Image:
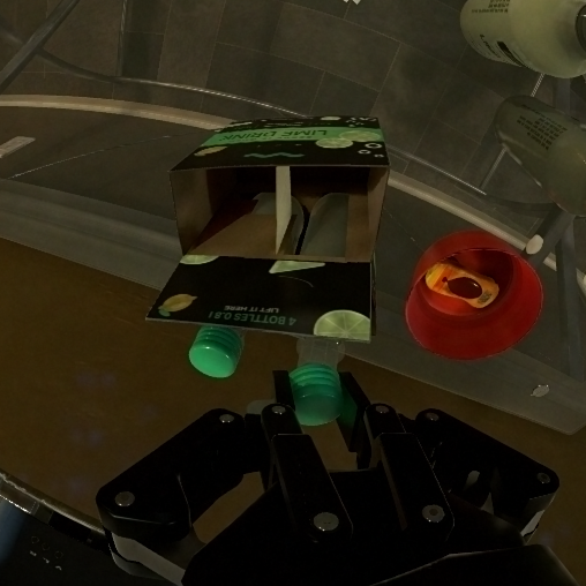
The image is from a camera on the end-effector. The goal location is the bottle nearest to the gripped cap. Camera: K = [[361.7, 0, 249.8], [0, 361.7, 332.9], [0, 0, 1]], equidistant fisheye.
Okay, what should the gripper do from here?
Tilt the gripped cap's rear end 14 deg left and 4 deg farther from the camera, pivoting on its leading end. Shift the gripped cap 4 mm farther from the camera. Then slide it straight on.
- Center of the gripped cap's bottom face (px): (312, 381)
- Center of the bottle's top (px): (316, 373)
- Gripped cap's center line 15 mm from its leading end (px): (315, 407)
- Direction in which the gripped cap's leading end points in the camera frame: [0.01, -0.69, 0.73]
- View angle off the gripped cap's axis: 52 deg
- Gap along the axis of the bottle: 9 mm
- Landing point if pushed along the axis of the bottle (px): (315, 367)
